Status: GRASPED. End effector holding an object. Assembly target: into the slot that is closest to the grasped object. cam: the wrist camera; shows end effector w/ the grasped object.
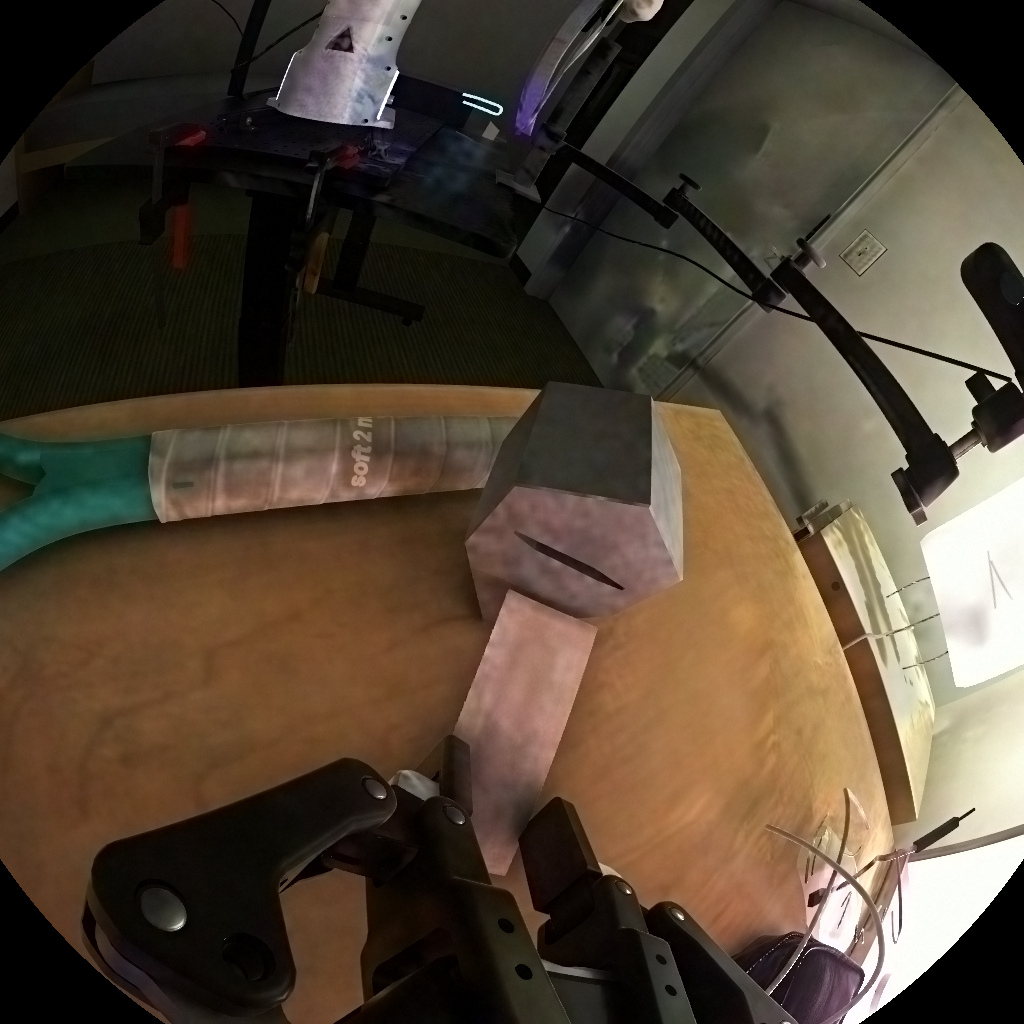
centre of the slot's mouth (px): (572, 562)
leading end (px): (554, 609)
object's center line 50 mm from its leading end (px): (503, 748)
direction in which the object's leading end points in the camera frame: [0.34, -0.85, 0.40]
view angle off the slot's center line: 56 degrees
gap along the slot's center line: 3 mm
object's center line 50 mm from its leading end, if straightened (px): (520, 753)
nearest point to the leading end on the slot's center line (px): (570, 569)
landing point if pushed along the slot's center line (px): (556, 602)

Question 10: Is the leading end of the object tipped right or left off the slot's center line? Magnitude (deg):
right, 7 degrees

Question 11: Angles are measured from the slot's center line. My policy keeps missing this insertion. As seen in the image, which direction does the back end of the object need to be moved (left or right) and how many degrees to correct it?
Right, 7 degrees

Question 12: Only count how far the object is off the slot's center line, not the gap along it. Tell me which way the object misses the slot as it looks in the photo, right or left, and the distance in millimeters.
Left, 2 millimeters

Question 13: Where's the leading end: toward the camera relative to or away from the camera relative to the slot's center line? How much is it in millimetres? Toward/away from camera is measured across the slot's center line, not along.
away, 26 mm

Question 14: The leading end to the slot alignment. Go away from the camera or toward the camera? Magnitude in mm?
toward, 26 mm

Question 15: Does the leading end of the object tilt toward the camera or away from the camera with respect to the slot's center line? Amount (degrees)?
toward, 14 degrees

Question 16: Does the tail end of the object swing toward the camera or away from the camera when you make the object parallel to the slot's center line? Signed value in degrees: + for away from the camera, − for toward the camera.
-14
